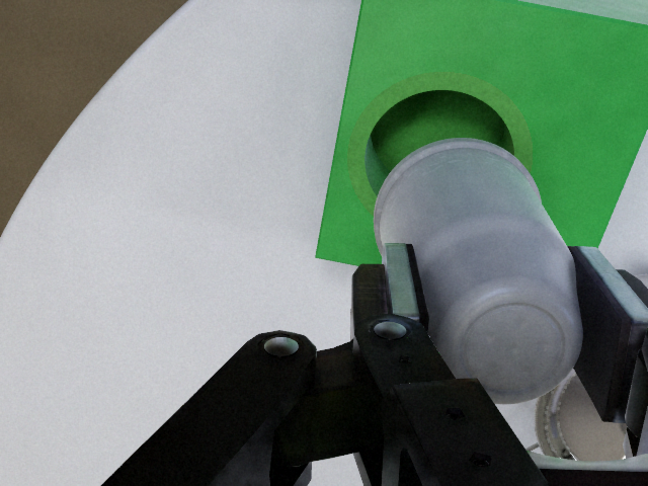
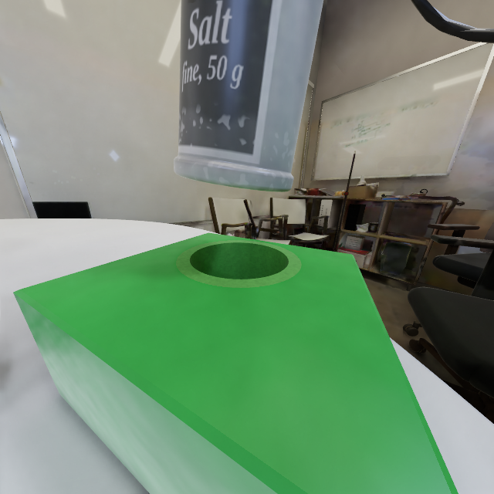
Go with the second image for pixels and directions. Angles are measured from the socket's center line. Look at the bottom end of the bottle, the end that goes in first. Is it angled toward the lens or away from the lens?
away
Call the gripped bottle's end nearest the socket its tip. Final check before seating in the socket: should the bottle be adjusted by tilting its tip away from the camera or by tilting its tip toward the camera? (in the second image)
It should be adjusted by tilting its tip 8° toward the camera.
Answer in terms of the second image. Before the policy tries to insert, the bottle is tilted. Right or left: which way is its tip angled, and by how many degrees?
Left, 6 degrees
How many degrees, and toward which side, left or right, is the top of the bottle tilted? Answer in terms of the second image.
6 degrees, right
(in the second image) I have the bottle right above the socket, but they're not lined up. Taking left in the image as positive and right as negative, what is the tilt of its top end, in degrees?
-6°
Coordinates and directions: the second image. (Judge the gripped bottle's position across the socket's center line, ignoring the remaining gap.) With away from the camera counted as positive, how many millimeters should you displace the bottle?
3.2 mm
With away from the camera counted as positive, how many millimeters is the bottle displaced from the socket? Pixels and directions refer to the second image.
-3.2 mm
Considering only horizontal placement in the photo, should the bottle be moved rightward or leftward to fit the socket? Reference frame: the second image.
It should be moved rightward.
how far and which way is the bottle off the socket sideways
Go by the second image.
2.7 mm left
